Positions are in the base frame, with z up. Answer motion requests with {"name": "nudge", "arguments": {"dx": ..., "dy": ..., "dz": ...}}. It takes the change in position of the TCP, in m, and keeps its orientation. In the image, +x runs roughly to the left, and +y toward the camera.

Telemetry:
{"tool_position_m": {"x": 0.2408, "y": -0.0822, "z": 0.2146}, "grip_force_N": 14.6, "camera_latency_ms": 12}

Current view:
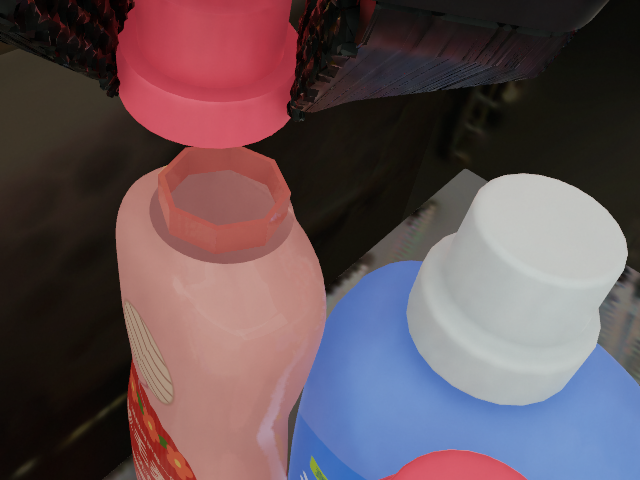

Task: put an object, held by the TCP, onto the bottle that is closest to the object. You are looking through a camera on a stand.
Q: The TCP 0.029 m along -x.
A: {"name": "nudge", "arguments": {"dx": -0.0290, "dy": 0.0000, "dz": 0.0000}}
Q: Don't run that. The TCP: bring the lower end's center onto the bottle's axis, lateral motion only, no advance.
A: {"name": "nudge", "arguments": {"dx": -0.0046, "dy": 0.0001, "dz": 0.0000}}
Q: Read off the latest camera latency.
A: 12 ms
